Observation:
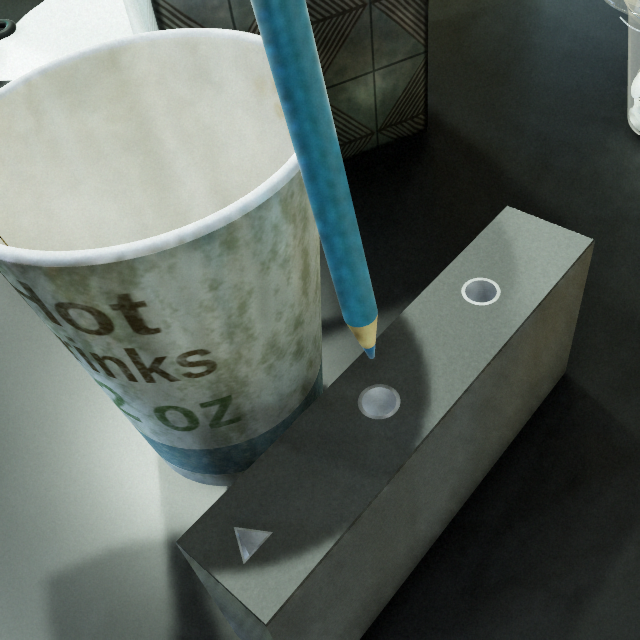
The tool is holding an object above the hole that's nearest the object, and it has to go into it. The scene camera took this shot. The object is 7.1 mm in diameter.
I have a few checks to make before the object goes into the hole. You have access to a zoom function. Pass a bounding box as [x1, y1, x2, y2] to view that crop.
[260, 240, 470, 450]
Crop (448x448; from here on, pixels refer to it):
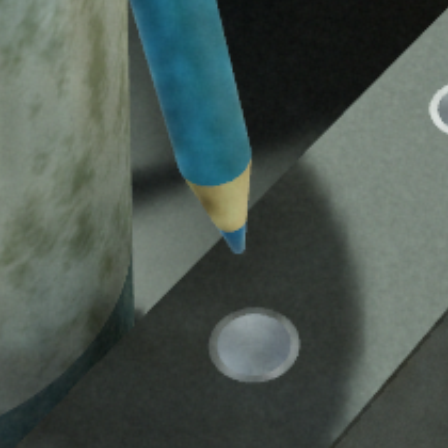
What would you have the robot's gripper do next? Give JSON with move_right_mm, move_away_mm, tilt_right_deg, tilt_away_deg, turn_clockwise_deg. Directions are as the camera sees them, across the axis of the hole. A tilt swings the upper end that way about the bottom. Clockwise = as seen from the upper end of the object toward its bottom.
{"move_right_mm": 0.5, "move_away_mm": -0.5, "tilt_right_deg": 5, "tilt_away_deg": 0, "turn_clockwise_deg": 0}
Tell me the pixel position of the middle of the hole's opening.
x=253, y=344
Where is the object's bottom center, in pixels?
x=238, y=250
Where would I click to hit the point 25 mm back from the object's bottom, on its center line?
x=194, y=82
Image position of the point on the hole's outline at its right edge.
x=290, y=340
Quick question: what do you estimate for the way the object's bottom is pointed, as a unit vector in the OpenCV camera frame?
[0.21, 0.64, 0.74]
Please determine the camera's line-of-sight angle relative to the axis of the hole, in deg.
35°
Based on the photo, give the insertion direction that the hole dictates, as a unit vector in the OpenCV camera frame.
[0.12, 0.66, 0.74]
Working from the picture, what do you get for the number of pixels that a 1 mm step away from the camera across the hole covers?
7.5
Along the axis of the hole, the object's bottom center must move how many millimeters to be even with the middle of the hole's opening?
16.0 mm
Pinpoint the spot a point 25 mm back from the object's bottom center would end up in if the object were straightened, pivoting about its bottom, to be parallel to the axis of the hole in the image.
x=219, y=77
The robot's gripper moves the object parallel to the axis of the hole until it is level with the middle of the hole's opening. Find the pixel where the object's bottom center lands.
x=248, y=341
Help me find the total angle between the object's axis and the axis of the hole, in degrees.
5°
